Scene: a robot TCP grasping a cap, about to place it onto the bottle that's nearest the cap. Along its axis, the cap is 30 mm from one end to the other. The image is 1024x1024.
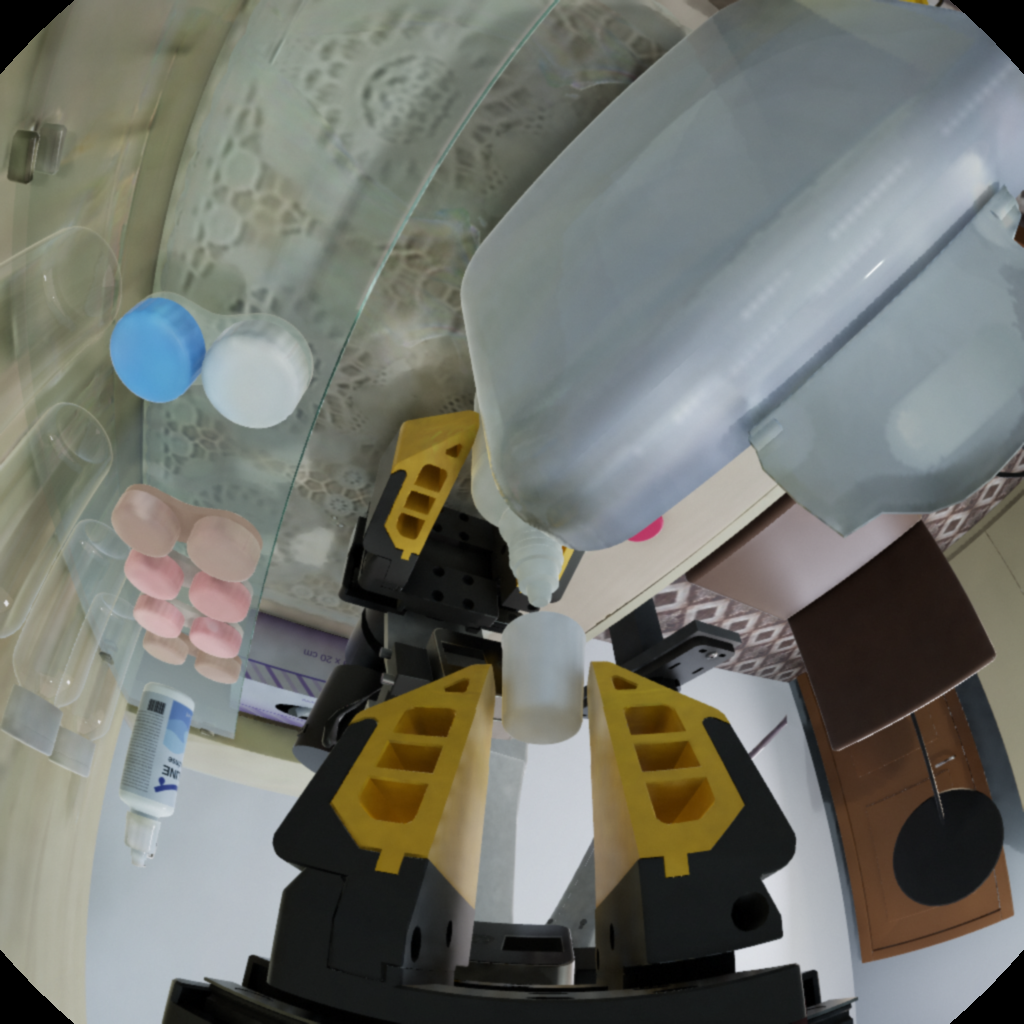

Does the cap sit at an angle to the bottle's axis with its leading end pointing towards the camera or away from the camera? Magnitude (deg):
16° away
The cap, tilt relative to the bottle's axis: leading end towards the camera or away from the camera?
Away
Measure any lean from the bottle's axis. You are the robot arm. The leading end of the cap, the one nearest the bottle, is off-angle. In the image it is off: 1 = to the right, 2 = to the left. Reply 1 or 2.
1
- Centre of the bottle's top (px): [540, 603]
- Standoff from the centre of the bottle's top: 12.7 mm
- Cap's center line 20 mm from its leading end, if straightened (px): [550, 704]
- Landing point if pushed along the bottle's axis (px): [539, 604]
